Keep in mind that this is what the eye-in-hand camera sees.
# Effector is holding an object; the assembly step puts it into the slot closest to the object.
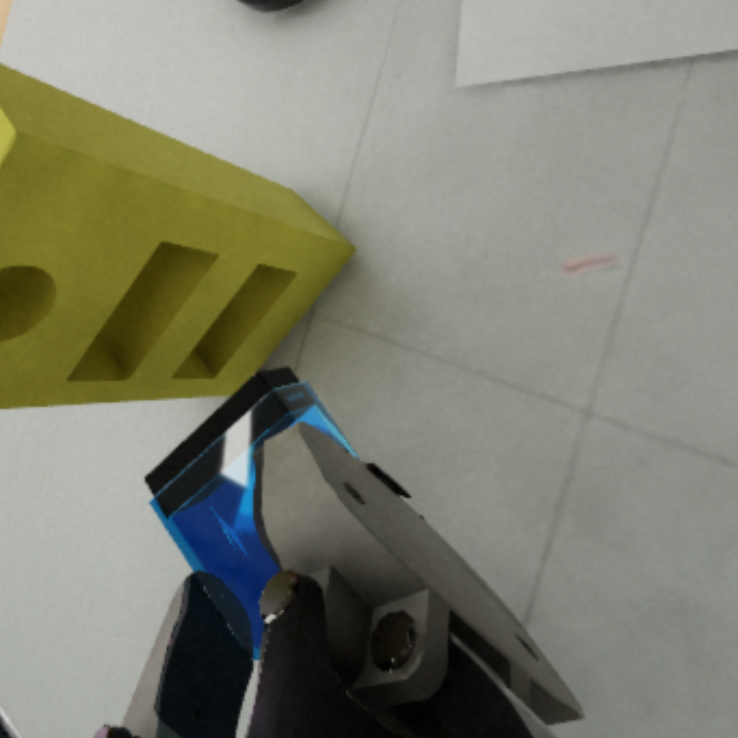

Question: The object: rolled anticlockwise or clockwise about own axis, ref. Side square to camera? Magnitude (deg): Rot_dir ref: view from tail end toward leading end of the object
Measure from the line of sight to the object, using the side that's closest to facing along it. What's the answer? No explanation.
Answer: 32° anticlockwise
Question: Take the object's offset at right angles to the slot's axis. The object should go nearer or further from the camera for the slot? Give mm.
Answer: Nearer, 11.3 mm.
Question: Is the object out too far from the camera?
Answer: Yes
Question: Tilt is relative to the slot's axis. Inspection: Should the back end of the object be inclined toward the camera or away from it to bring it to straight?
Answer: The back end should be inclined 10° toward the camera.
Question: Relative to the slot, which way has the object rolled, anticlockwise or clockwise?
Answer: Clockwise
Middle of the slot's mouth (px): (142, 317)
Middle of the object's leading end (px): (214, 420)
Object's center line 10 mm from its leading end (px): (235, 452)
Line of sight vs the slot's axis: 56°
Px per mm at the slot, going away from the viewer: 1.9
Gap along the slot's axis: 32.9 mm
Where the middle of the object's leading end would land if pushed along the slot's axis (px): (155, 334)
